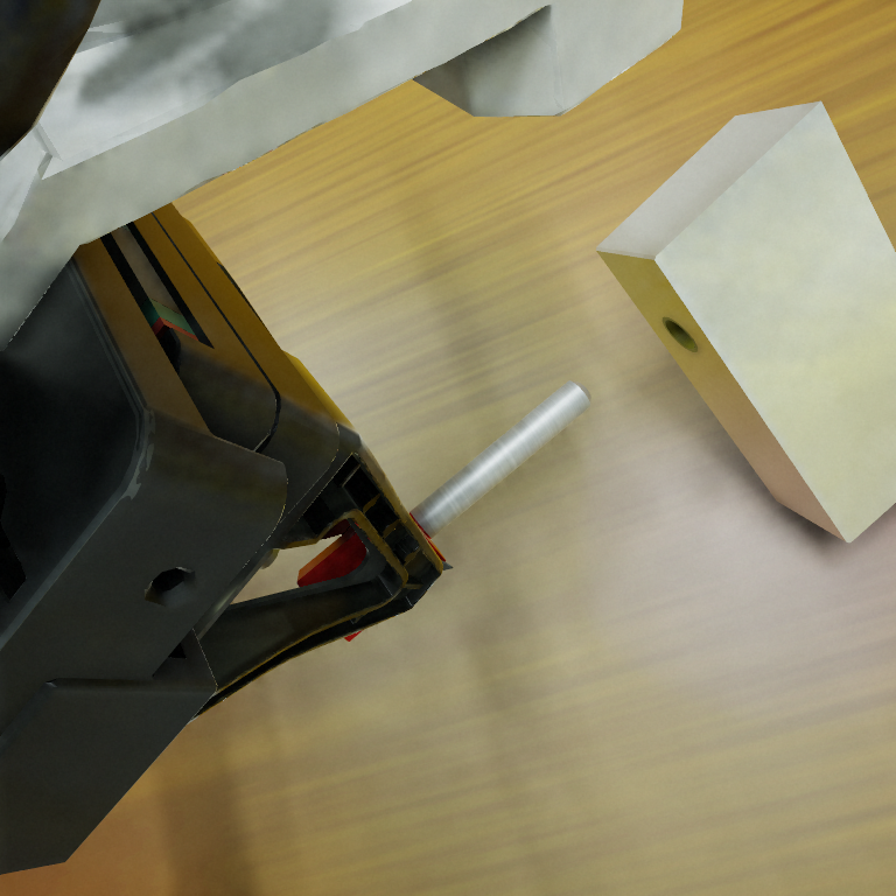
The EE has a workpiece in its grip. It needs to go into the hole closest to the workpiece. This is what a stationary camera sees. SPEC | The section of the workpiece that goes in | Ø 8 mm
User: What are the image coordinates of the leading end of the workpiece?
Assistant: [583, 390]
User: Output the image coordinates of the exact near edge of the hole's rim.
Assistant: [684, 330]
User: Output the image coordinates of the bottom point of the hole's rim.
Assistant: [693, 348]
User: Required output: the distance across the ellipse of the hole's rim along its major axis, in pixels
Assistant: 40 px
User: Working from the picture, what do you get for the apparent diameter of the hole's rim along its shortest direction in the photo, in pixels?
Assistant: 12 px
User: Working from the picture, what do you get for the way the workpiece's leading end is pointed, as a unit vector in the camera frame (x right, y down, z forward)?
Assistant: [0.77, -0.63, 0.08]
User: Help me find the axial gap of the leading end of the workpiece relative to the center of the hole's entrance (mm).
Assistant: 21.9 mm
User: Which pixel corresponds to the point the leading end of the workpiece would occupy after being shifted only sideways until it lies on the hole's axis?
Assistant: [605, 403]
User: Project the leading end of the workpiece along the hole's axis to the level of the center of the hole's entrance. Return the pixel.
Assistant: [653, 325]
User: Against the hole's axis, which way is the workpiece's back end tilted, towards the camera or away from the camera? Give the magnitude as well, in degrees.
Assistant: towards, 8°
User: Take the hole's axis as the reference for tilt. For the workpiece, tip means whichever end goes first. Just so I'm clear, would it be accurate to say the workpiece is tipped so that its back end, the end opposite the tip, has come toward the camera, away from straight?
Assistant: Yes
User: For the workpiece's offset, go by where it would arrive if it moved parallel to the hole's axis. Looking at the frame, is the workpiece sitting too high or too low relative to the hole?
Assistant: Too high
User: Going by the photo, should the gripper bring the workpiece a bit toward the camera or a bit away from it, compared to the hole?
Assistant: A bit toward the camera, 9.6 mm.
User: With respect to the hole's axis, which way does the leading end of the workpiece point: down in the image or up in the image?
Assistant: down
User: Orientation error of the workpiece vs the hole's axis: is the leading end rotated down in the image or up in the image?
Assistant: down
